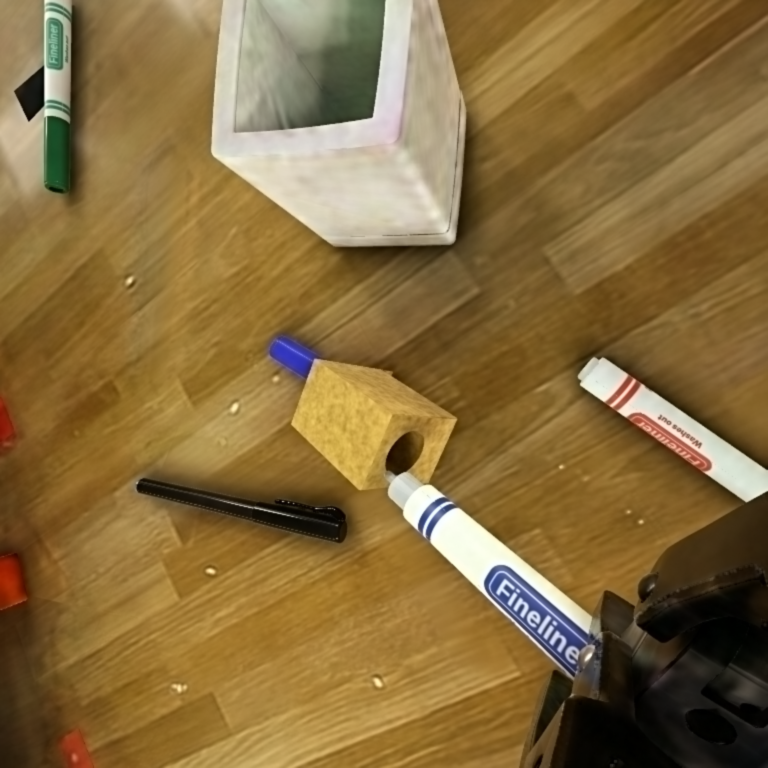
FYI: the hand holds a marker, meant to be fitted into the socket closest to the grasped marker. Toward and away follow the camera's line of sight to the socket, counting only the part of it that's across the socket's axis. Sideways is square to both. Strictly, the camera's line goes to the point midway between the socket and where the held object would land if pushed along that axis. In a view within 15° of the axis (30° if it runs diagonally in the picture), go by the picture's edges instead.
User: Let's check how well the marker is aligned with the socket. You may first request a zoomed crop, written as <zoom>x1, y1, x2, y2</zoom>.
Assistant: <zoom>310, 370, 550, 610</zoom>
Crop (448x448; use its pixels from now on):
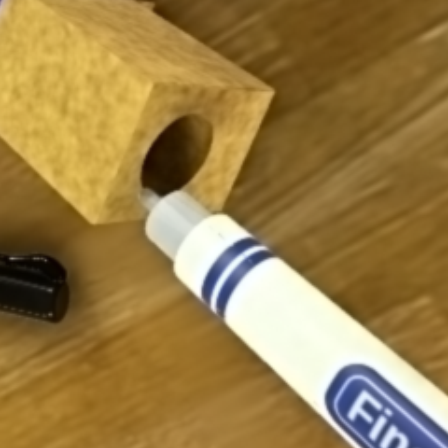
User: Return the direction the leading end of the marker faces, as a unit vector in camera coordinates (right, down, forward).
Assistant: [-0.62, -0.42, 0.66]
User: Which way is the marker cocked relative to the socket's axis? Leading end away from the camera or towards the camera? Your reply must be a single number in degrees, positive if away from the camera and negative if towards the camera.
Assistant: +1
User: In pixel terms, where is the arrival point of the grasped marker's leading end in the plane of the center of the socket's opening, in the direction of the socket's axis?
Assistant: [136, 187]
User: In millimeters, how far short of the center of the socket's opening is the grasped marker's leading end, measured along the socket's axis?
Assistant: 1.5 mm
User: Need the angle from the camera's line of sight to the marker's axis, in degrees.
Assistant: 56
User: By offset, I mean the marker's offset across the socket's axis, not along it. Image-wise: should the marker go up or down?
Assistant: Up
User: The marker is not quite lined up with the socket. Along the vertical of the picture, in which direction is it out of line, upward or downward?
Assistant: Downward
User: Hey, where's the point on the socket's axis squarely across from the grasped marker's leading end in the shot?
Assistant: [182, 159]
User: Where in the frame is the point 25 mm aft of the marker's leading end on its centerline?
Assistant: [231, 271]
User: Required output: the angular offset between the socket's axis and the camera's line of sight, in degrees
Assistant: 57
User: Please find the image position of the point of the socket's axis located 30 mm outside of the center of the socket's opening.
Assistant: [290, 244]
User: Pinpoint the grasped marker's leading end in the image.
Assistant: [141, 191]
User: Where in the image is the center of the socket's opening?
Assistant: [178, 155]
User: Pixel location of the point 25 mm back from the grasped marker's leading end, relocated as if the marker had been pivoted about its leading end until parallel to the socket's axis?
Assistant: [232, 270]
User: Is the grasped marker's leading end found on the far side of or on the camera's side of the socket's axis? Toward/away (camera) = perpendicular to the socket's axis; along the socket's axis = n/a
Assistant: camera's side
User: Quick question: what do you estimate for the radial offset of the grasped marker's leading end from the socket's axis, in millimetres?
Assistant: 10.9
